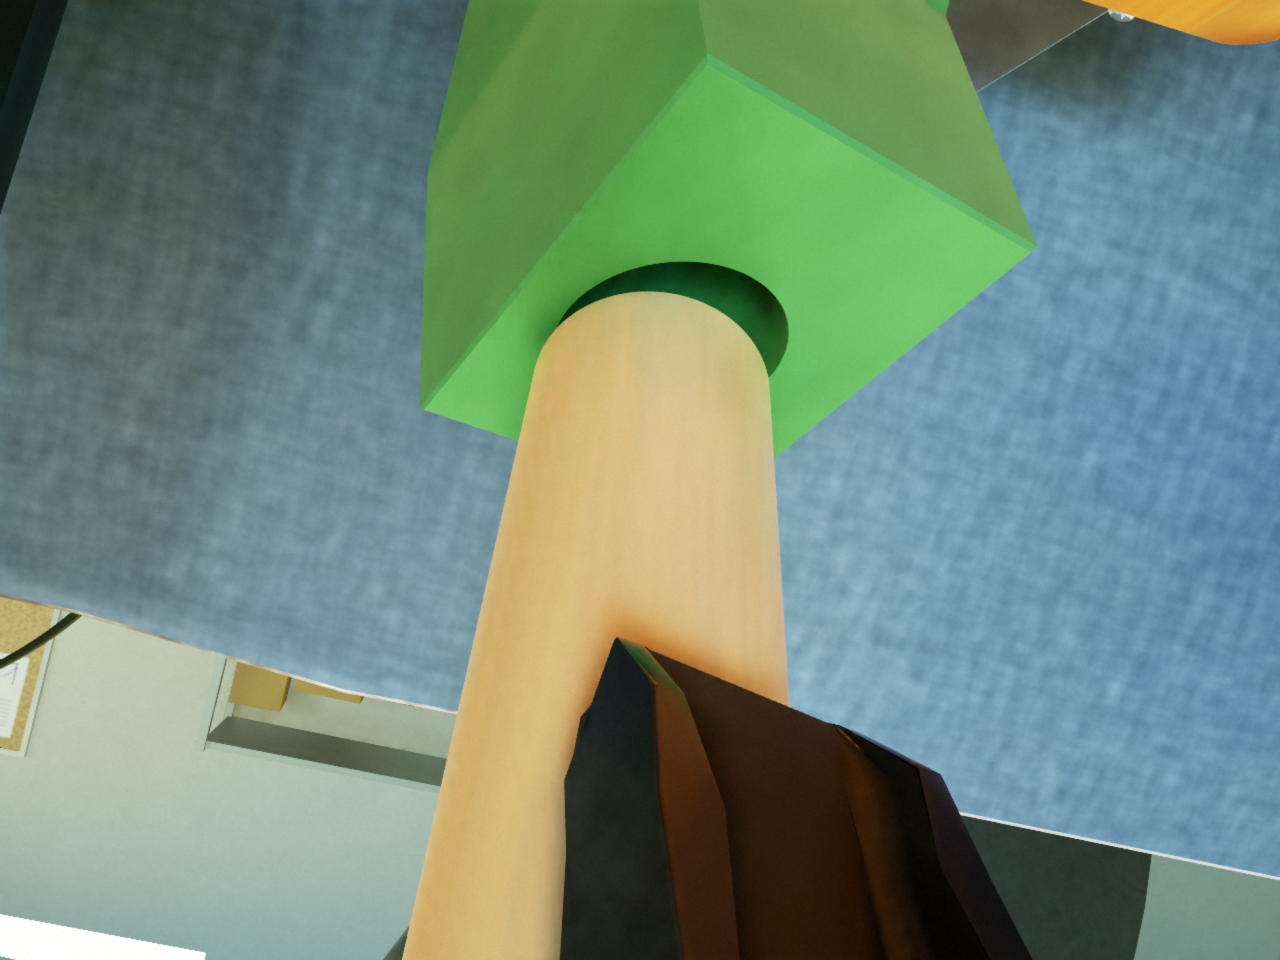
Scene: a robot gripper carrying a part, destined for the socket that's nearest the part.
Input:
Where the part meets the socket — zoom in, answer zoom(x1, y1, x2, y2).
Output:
zoom(180, 150, 940, 910)
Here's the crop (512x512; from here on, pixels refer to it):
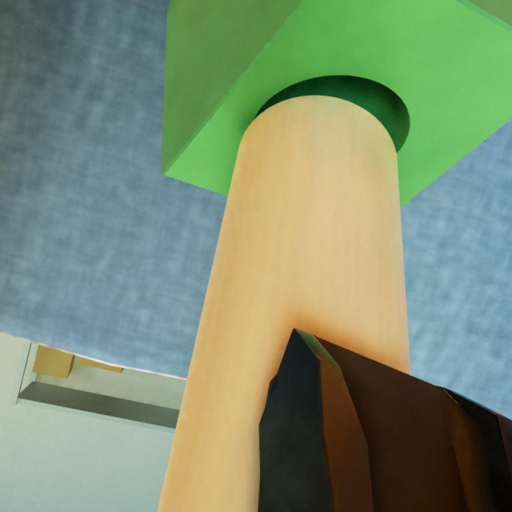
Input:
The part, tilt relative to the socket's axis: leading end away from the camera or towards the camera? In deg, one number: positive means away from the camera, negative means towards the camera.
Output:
+17
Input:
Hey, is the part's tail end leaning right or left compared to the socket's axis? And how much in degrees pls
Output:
left, 6°
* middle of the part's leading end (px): [317, 165]
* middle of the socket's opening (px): [330, 133]
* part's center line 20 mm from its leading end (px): [311, 234]
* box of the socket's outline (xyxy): [250, 75, 409, 182]
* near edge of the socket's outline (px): [324, 76]
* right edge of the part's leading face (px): [397, 160]
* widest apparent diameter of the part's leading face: 159 px
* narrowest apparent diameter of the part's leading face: 131 px
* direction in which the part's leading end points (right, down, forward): [0.05, -0.63, 0.78]
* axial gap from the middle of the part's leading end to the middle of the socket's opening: 7.1 mm
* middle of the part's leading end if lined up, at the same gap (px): [334, 162]
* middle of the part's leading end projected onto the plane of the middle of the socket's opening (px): [313, 135]
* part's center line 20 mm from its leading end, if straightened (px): [327, 256]
